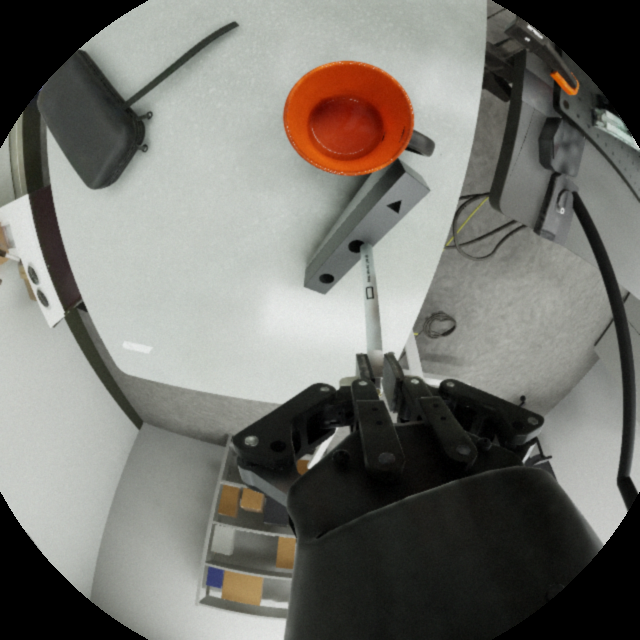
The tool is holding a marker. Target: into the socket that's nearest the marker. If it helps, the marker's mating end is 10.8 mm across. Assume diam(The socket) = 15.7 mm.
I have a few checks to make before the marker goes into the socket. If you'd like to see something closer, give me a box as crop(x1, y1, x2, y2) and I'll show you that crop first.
crop(330, 200, 430, 300)
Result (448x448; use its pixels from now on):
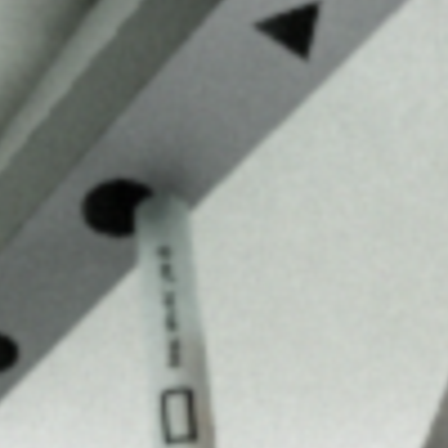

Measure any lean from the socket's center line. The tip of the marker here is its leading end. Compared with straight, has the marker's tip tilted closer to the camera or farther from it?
Closer to the camera.

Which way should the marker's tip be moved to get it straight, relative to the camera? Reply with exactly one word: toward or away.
away

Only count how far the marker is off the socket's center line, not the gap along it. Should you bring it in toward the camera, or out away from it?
Out away from it

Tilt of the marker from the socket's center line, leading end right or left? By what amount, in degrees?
0°

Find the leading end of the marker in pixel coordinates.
[161, 211]

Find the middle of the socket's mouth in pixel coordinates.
[120, 208]

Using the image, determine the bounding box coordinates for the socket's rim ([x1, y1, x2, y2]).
[81, 179, 158, 236]

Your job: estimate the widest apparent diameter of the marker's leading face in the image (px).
55 px

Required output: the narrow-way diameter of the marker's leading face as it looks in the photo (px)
39 px

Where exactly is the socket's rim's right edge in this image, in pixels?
[158, 205]

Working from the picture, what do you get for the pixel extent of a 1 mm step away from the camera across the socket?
3.7

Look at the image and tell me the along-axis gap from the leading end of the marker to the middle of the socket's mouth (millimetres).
4.9 mm

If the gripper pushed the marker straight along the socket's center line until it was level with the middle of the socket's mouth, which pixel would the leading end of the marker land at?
[159, 194]

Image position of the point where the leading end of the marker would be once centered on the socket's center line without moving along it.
[121, 225]

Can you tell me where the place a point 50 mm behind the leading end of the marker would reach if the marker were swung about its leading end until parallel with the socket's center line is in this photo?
[183, 410]

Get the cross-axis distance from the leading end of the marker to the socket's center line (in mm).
8.6 mm
